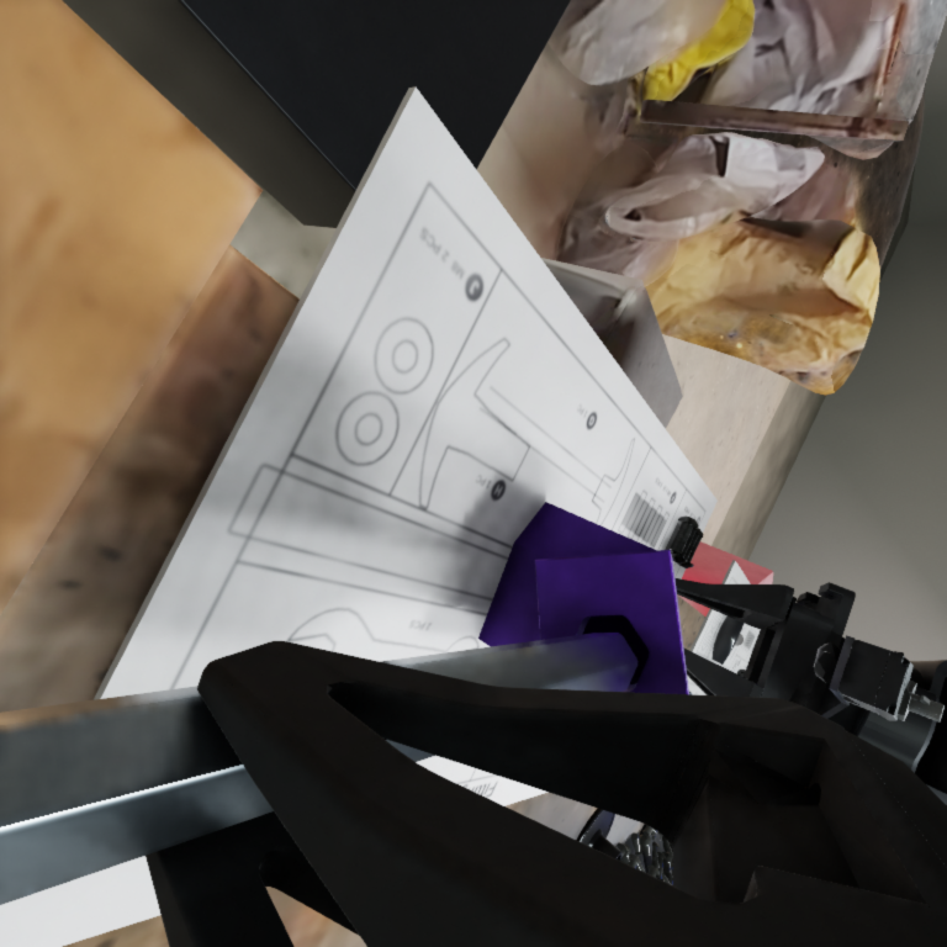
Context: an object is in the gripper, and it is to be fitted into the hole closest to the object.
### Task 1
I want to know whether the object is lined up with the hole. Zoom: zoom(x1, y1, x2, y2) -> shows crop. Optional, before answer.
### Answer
zoom(480, 560, 700, 780)
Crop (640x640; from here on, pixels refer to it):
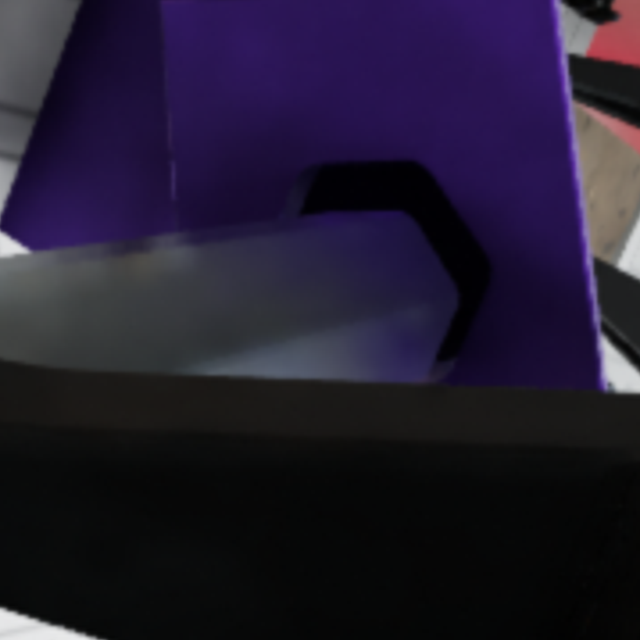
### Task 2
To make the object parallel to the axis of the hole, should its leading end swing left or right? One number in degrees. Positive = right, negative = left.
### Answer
-18
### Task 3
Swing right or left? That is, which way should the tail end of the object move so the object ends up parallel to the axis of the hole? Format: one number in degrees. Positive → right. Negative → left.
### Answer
18
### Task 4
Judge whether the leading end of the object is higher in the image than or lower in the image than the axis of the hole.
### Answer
lower
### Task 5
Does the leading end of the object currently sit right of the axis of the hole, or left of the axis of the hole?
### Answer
right
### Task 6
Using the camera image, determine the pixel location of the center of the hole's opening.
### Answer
[372, 270]
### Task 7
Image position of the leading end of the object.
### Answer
[376, 293]
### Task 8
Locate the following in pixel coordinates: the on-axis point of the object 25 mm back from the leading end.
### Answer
[259, 320]
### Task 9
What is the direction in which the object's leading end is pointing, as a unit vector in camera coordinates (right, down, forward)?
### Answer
[0.61, 0.16, 0.78]
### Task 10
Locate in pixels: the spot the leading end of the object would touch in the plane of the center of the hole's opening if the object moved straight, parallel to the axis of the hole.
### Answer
[379, 290]
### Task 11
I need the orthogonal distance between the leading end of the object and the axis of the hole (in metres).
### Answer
0.0020
